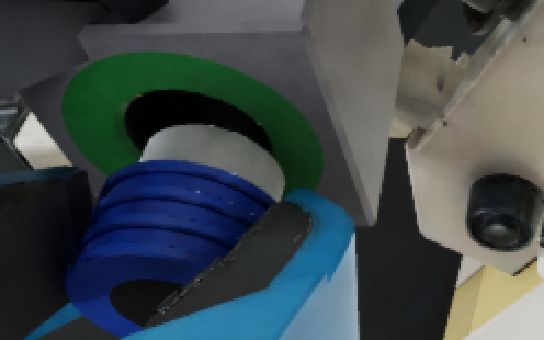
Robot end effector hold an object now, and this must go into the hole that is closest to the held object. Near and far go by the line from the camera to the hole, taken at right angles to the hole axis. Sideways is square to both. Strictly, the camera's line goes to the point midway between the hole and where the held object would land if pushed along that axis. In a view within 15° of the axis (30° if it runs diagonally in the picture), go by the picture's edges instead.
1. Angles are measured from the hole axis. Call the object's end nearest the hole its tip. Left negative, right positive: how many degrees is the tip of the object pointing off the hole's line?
1.7°

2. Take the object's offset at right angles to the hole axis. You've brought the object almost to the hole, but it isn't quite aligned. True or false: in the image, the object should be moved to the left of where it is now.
True

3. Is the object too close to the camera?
No.
